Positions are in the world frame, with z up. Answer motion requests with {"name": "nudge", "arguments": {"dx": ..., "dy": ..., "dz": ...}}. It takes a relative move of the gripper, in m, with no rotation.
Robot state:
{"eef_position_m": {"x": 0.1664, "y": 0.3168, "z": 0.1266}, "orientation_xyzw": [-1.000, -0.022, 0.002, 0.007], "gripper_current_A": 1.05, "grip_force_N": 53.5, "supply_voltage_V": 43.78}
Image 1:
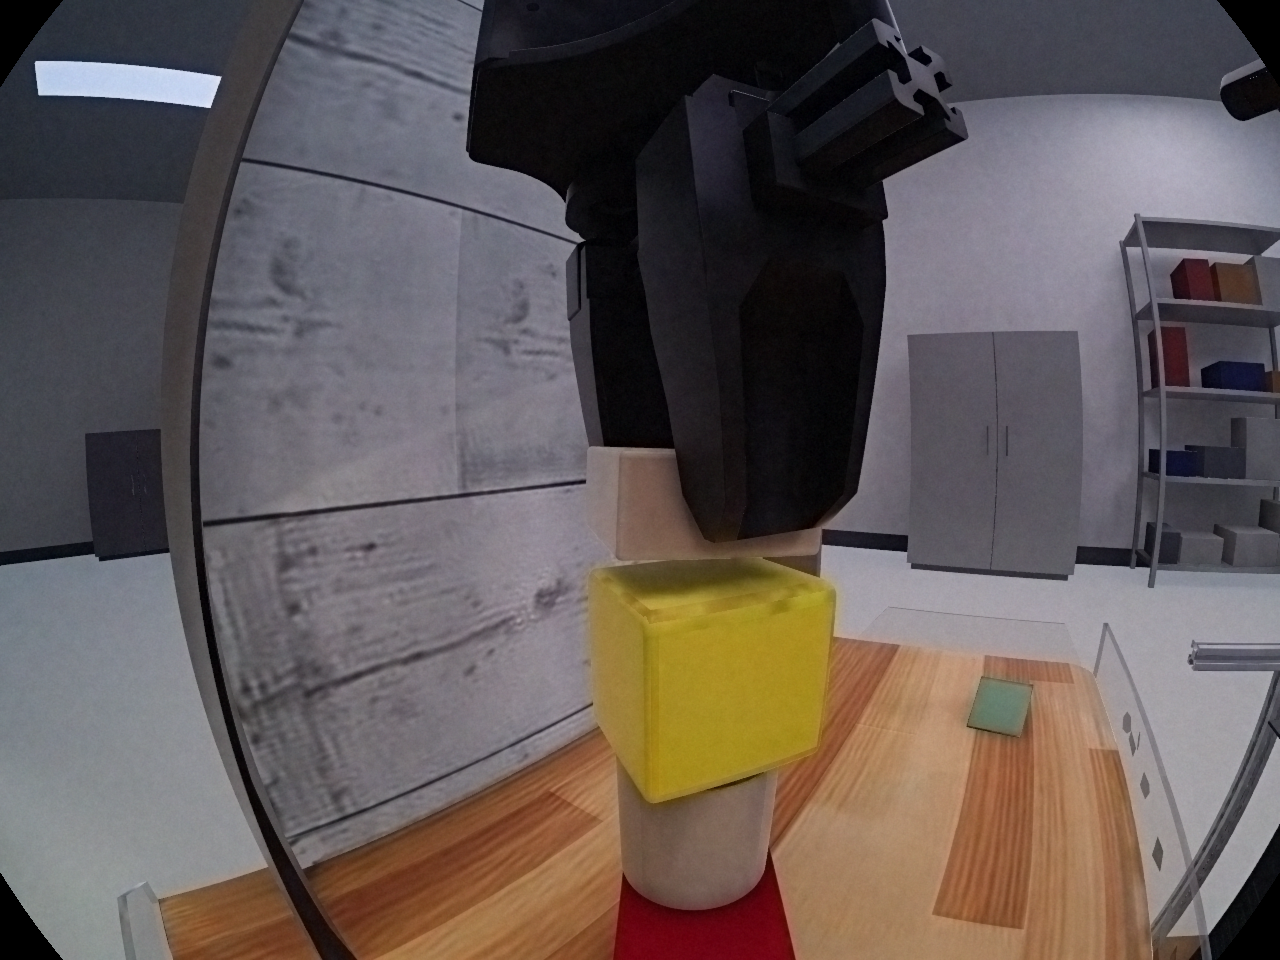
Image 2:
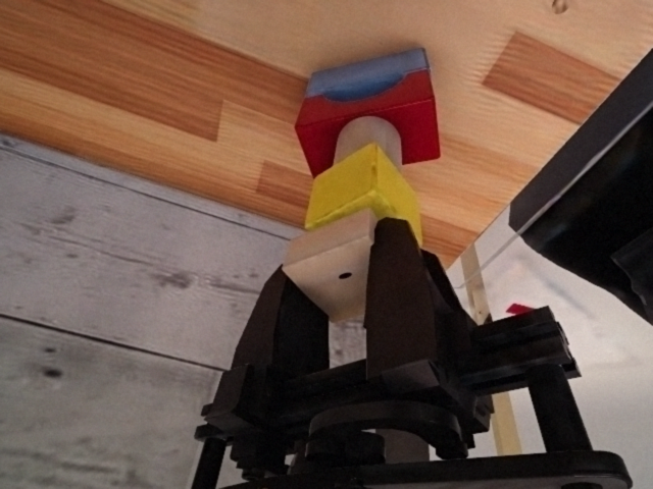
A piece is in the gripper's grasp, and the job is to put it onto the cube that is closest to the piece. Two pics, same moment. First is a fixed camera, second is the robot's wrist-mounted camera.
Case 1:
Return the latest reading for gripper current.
1.05 A
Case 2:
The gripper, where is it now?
{"x": 0.1664, "y": 0.3168, "z": 0.1266}
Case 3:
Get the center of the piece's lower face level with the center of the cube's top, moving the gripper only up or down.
{"name": "nudge", "arguments": {"dx": 0.0000, "dy": 0.0000, "dz": -0.0044}}
